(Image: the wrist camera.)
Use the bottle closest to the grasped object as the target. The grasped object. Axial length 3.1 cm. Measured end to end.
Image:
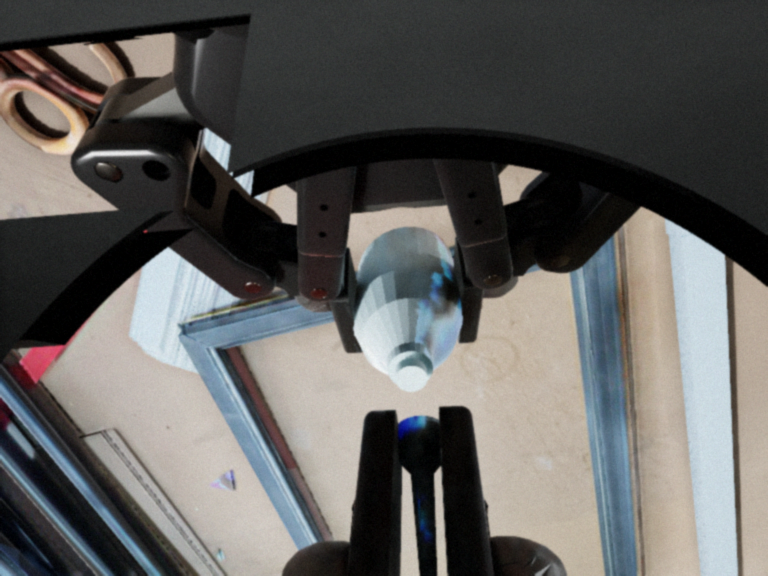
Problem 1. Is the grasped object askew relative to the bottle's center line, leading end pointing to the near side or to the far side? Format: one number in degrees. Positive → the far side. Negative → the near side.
-8
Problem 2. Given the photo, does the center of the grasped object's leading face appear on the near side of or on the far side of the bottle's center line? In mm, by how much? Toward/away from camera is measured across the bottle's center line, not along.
Near side, 4 mm
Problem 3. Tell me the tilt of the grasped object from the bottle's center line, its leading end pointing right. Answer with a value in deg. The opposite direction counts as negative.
1
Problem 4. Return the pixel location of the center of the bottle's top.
[411, 379]
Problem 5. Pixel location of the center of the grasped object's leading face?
[419, 435]
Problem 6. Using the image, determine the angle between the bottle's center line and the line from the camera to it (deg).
37°
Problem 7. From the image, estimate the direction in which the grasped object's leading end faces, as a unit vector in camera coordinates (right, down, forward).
[0.01, -0.56, 0.83]
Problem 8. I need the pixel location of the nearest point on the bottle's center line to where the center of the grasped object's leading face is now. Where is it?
[416, 447]
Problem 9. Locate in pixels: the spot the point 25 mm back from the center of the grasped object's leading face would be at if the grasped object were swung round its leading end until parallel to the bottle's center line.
[428, 535]
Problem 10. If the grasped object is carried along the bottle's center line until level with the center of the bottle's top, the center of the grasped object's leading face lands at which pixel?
[414, 367]
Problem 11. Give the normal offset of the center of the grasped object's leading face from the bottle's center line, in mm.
4 mm
